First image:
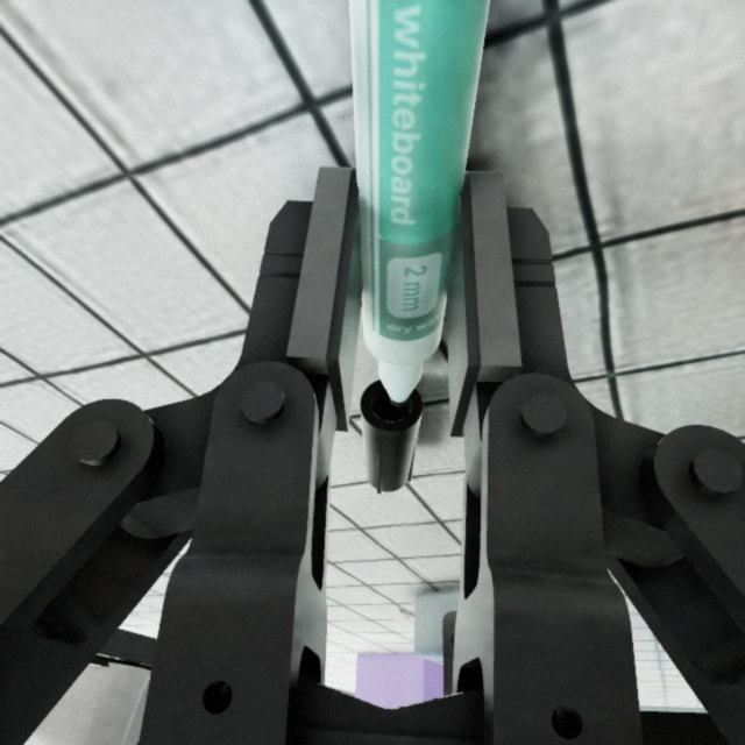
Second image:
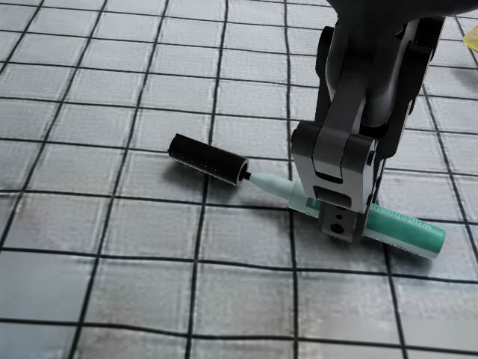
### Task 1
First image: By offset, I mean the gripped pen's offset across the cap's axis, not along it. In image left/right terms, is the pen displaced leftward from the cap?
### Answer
No
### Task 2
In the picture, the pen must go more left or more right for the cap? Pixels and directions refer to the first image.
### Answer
More left
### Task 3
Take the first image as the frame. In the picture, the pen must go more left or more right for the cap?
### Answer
More left
